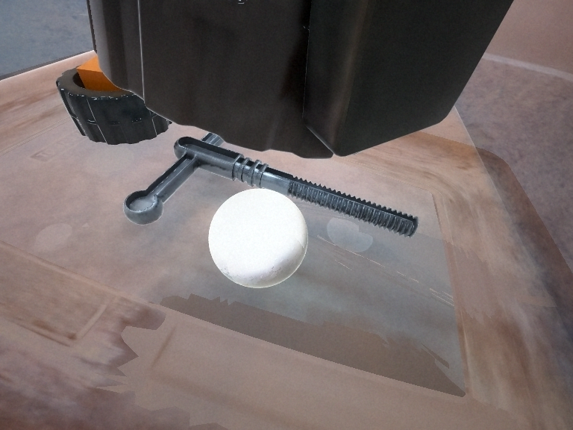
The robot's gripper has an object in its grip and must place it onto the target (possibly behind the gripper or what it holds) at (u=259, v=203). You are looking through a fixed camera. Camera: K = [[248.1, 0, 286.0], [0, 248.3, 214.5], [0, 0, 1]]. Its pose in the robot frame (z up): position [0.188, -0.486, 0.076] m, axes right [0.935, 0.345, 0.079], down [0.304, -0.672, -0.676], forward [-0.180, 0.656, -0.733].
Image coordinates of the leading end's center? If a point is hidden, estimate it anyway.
[254, 87]

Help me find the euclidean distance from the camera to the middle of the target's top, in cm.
8.1 cm

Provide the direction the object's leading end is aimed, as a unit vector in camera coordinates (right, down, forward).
[-0.31, 0.69, 0.65]

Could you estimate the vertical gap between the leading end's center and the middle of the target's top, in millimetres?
34 mm

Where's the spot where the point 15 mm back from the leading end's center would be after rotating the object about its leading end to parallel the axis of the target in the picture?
[253, 5]

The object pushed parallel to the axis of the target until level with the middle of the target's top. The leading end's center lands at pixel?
[256, 191]

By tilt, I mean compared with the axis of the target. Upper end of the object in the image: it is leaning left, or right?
right

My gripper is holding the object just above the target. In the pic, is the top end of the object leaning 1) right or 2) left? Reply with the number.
1

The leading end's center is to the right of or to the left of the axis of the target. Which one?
left

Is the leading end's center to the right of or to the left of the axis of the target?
left

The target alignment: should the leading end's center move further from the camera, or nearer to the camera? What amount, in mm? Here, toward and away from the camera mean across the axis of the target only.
nearer, 6 mm

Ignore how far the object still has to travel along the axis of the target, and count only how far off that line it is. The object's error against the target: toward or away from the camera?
Away

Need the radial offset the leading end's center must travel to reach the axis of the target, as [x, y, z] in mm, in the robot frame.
[3.2, -4.6, 0.0]

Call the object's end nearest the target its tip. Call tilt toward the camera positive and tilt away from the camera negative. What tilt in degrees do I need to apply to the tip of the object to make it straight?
-3°

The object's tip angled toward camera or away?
toward

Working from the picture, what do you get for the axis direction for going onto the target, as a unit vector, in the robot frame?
[0.00, 0.00, -1.00]

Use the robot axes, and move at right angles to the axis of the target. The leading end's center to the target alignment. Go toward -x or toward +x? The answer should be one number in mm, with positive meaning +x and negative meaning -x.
3

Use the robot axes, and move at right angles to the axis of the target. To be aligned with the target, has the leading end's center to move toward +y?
no

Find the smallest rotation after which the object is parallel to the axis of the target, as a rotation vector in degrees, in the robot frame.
[8, -11, 0]
